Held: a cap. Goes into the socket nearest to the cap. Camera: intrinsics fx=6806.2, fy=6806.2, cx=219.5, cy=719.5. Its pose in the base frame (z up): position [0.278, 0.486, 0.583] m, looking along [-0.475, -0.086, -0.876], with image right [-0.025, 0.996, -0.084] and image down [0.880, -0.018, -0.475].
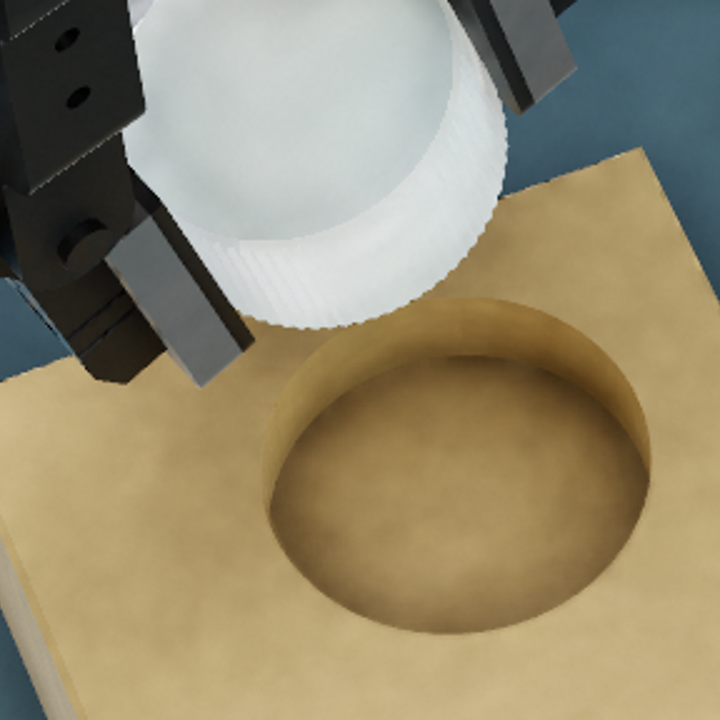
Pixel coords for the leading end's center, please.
[333, 166]
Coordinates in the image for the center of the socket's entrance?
[454, 463]
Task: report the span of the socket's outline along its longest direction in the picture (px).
393 px
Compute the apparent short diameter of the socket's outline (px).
335 px
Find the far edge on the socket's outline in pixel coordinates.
[435, 297]
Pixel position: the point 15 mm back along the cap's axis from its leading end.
[291, 94]
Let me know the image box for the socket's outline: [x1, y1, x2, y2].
[260, 296, 650, 634]
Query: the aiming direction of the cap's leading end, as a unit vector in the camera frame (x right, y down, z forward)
[0.27, 0.35, 0.90]
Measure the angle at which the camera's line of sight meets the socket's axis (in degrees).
30.7°
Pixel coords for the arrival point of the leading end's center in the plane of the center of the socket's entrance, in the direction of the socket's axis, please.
[356, 346]
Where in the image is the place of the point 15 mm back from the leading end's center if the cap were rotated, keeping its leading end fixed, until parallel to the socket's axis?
[322, 74]
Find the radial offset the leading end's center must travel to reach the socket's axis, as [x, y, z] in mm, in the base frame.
[13.2, 9.5, 0.0]
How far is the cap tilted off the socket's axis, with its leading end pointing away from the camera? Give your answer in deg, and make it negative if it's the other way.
5.8
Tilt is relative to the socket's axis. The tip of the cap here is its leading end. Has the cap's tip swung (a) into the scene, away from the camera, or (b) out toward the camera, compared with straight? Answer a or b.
a
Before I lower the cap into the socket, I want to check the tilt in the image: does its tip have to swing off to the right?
No
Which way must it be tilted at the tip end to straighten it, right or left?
left
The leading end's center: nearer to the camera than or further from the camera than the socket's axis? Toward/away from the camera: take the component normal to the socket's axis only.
further
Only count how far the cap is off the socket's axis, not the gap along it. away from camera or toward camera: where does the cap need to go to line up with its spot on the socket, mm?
toward camera, 14 mm
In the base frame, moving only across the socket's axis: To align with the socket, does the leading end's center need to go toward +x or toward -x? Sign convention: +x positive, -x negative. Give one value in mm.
13
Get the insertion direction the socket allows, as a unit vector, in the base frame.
[0.00, 0.00, -1.00]
